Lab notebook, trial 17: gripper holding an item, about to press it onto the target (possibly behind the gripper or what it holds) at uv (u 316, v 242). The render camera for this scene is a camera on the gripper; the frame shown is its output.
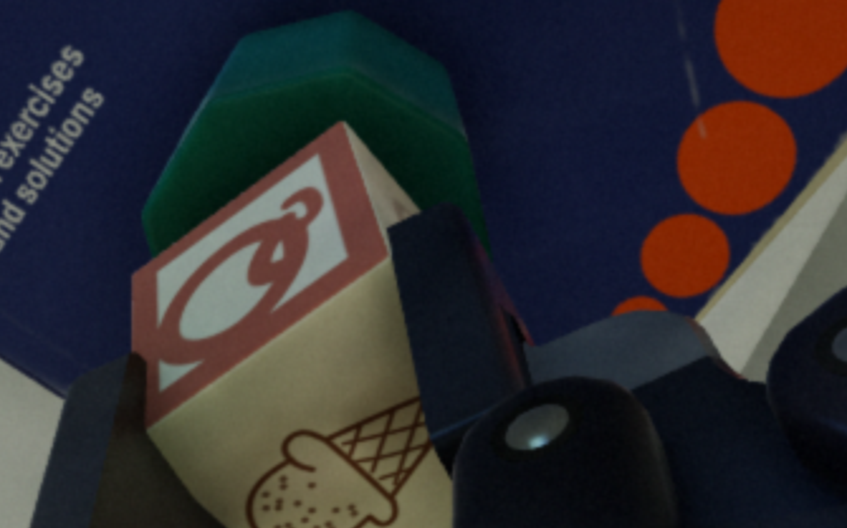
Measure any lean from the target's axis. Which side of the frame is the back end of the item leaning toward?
Right
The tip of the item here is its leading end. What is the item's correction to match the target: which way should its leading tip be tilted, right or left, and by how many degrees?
Right, 10 degrees
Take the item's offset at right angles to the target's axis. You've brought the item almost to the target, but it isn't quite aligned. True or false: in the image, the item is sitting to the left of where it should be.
False
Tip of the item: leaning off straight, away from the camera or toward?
Toward
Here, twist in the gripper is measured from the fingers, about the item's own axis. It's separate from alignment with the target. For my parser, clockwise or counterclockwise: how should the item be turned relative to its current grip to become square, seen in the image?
clockwise
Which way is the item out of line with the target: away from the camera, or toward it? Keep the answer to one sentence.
It is out of line away from the camera.
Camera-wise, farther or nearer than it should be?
Farther
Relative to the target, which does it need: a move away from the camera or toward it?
toward
